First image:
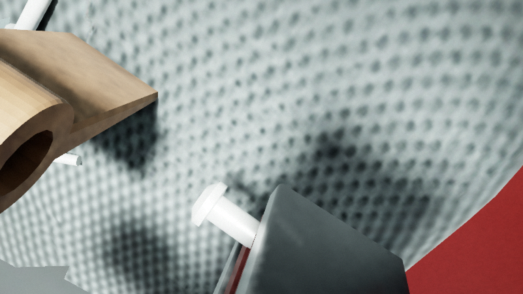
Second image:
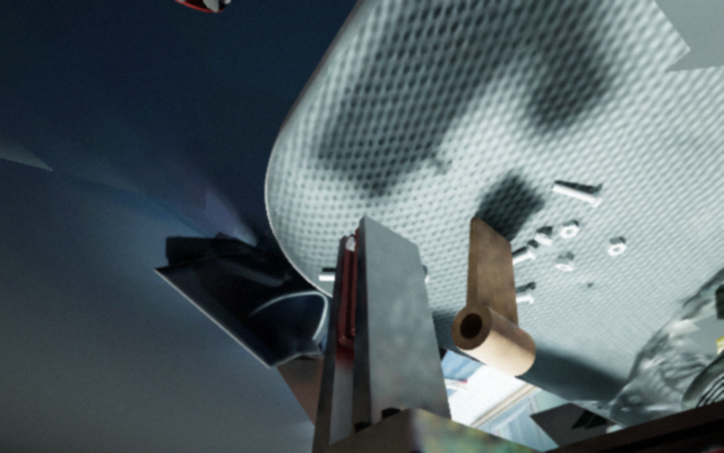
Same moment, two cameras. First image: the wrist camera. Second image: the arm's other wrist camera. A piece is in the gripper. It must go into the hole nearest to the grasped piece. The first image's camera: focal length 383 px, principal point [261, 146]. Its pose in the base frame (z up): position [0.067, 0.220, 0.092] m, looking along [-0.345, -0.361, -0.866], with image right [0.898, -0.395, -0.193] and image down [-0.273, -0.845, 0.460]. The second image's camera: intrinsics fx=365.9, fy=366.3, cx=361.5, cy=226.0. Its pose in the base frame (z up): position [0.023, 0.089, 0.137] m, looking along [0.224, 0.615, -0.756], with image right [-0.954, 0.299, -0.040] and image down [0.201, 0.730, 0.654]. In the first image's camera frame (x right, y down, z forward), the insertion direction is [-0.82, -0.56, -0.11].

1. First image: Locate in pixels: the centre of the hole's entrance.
[24, 163]
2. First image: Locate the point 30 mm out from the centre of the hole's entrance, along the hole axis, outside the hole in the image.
[218, 283]
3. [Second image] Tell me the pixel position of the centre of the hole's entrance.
[470, 325]
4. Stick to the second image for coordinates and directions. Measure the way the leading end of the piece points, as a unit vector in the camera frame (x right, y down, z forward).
[0.80, 0.39, 0.46]
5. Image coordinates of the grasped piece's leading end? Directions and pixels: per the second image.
[425, 276]
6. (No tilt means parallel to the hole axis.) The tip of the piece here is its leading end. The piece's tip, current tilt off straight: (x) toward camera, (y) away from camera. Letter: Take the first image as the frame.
y
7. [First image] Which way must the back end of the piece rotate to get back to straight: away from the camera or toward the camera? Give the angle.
Away from the camera, 7°
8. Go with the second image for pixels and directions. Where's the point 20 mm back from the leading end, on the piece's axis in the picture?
[384, 258]
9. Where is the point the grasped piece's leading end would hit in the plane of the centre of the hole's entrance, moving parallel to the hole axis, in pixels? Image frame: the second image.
[463, 301]
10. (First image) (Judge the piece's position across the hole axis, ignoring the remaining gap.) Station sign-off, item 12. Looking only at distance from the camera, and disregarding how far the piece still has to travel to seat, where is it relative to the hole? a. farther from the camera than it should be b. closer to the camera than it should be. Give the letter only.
a
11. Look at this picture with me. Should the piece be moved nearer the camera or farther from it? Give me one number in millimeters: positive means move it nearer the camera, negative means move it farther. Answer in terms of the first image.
+7.9 mm
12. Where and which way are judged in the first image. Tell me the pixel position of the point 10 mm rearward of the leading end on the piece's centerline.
[250, 232]
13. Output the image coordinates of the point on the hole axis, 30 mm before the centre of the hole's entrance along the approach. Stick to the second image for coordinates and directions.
[413, 291]
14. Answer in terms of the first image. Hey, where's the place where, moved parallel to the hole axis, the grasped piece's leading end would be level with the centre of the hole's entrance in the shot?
[82, 120]
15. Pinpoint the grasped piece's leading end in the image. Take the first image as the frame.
[200, 196]
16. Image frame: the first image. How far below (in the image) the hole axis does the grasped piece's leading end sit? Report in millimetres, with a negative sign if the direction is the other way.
-9.1
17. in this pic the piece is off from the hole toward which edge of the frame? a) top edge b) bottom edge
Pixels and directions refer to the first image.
a
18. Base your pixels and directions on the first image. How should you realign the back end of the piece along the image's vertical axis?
Tilt it up
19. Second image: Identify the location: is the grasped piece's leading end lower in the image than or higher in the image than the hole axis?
Higher
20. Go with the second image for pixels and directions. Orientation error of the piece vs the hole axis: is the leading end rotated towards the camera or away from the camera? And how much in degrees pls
4° away
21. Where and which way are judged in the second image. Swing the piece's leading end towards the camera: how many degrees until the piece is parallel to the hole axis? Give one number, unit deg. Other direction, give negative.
4
